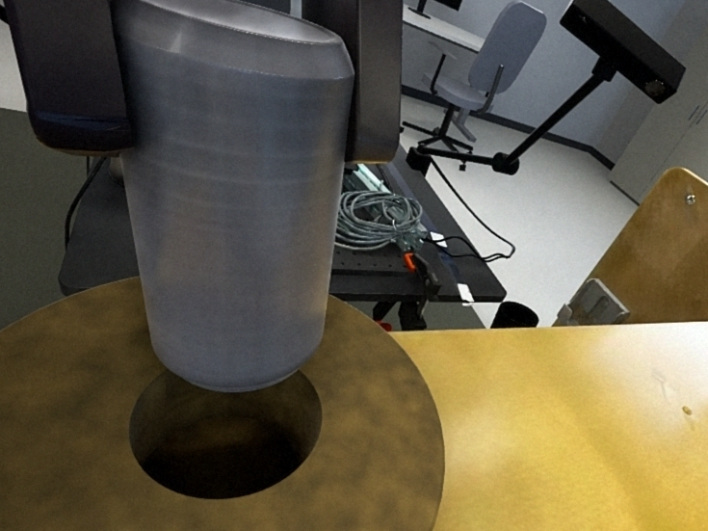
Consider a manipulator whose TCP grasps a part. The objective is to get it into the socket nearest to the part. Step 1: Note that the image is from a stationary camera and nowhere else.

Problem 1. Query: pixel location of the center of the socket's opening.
(235, 413)
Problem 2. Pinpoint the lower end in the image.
(244, 342)
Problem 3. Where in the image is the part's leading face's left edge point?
(166, 341)
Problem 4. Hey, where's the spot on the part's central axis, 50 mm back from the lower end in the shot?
(241, 48)
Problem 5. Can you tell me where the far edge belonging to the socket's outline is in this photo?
(246, 349)
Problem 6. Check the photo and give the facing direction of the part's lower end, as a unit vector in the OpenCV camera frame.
[-0.26, 0.80, 0.54]
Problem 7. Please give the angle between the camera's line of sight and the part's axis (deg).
46.4°
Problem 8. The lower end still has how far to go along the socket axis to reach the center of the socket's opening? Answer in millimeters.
3 mm
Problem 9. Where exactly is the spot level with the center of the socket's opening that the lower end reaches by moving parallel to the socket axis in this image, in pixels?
(242, 353)
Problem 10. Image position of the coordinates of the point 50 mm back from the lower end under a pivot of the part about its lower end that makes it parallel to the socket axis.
(292, 69)
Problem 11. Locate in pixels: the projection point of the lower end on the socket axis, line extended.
(237, 403)
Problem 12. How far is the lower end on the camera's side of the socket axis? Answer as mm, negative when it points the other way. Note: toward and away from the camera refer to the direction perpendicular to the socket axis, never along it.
-13
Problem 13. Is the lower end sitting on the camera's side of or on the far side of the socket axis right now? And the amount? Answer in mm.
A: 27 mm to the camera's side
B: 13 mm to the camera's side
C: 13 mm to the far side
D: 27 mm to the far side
C
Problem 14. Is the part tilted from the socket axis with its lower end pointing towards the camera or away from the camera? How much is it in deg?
Towards, 3.7°
